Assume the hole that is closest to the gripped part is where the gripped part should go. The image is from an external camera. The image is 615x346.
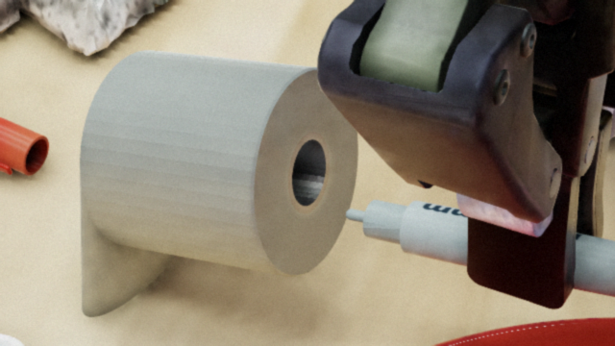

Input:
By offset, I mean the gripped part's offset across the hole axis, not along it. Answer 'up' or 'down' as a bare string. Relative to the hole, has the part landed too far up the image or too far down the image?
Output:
down

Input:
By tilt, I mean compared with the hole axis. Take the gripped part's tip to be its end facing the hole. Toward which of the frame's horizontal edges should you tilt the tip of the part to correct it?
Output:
Toward the bottom edge

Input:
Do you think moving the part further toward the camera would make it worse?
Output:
Yes

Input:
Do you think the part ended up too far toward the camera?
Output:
Yes
